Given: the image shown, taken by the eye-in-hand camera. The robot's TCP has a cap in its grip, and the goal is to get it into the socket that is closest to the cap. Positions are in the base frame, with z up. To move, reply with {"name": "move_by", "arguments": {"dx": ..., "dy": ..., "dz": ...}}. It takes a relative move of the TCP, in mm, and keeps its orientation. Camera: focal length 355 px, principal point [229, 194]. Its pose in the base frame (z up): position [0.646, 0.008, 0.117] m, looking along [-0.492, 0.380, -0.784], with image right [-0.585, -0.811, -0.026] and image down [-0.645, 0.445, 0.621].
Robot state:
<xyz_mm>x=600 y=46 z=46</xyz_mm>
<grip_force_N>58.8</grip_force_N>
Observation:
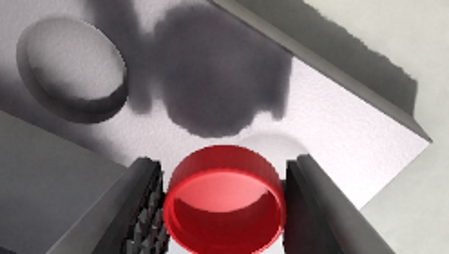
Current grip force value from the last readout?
58.8 N
